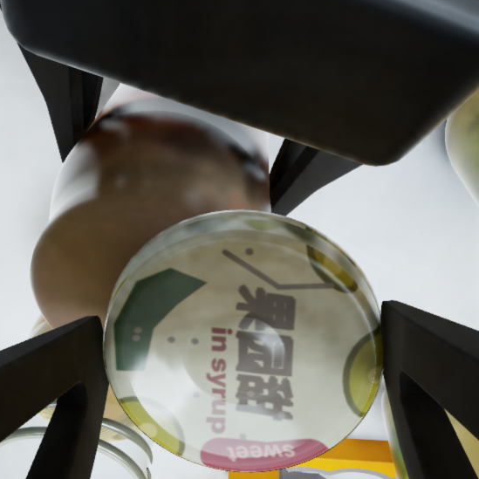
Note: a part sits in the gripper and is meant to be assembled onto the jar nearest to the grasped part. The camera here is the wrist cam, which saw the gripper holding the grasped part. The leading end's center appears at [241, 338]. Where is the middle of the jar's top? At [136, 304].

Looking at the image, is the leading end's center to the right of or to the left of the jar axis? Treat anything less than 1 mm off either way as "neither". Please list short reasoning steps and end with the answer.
Leading end at [241, 338], jar at [136, 304]
Gap along the axis ≈ 9.0 mm
Pushed straight on, it lands at [242, 310]
Its miss has a component of 105.8 px to the right
Scale that way ≈ 4.31 px/mm
Offset = 105.8 / 4.31 = 24.5 mm
Answer: right
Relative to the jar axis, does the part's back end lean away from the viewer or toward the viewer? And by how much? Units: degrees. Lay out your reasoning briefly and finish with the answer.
Leading end at [241, 338]
10 mm back along its center line: [239, 364]
If it were straight, that would be at [239, 374]
The difference has a component of 8.4 px toward the viewer
At about 3.48 px/mm, that's 8.4 / 3.48 = 2.4 mm
Its back end leans asin(2.4 / 10) = 14° that way, so its leading end points away from the viewer
Answer: toward, 14°
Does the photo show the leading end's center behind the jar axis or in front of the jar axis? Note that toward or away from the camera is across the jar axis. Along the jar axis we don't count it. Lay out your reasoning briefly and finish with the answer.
Leading end at [241, 338], jar at [136, 304]
Gap along the axis ≈ 9.0 mm
Pushed straight on, it lands at [242, 310]
Its miss has a component of 12.0 px toward the viewer
Scale that way ≈ 3.22 px/mm
Offset = 12.0 / 3.22 = 3.7 mm
Answer: in front
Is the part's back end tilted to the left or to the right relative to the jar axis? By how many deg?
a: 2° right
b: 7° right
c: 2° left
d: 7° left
c
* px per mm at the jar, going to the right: 4.3
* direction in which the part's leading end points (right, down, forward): [0.10, -0.35, 0.93]
